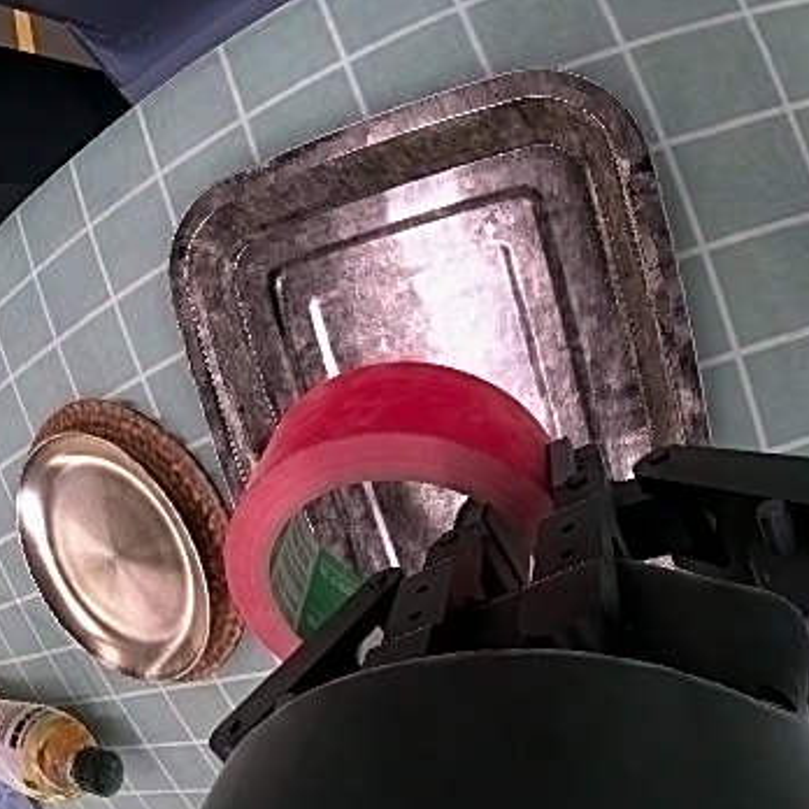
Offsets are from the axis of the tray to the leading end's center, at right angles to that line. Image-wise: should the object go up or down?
Up

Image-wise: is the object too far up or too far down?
Too far down

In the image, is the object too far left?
Yes

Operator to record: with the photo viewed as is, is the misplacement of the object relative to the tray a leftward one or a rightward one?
Leftward

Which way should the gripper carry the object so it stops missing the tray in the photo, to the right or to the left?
It should carry it to the right.

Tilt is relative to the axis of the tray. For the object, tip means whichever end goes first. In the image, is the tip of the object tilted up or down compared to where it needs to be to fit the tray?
up

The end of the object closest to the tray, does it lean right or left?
It leans left.

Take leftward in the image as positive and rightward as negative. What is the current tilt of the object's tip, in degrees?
12°

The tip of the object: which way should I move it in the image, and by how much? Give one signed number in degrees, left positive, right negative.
-12°
